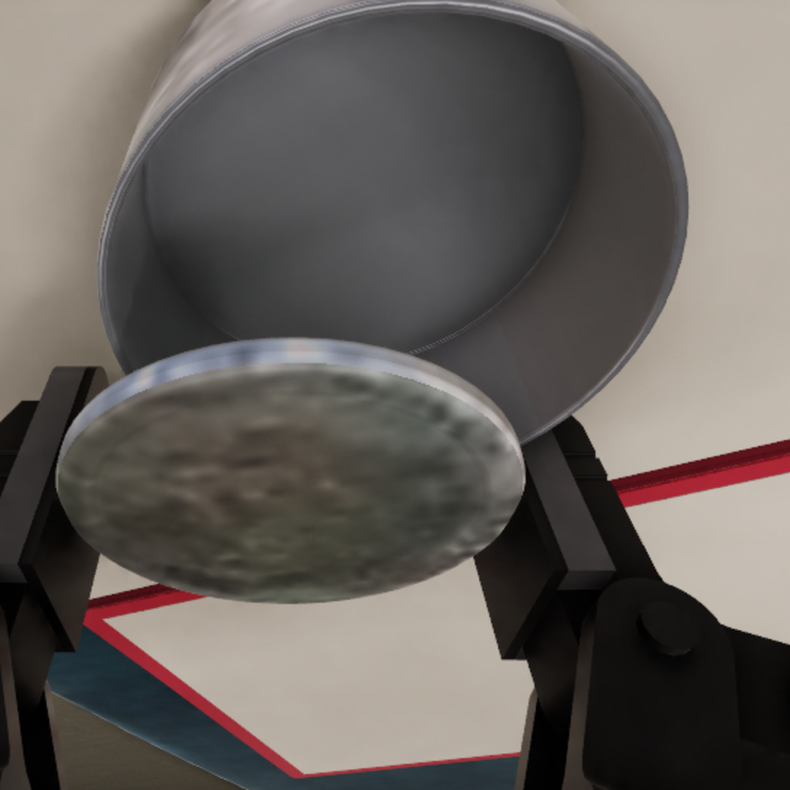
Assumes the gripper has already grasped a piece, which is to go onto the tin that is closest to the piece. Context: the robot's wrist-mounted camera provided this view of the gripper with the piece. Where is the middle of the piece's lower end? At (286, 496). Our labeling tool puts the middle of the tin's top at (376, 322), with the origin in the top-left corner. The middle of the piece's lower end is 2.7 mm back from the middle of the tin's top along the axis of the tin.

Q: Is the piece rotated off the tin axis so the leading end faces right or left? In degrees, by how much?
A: 0 degrees

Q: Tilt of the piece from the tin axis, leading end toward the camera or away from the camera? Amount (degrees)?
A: toward, 5 degrees

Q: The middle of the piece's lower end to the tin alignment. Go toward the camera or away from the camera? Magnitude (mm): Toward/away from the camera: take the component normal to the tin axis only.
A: toward, 25.5 mm

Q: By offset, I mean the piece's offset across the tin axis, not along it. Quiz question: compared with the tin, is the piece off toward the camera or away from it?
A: Away from it
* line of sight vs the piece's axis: 59 degrees
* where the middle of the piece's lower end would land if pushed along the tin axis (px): (285, 480)
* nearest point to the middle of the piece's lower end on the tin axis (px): (379, 338)
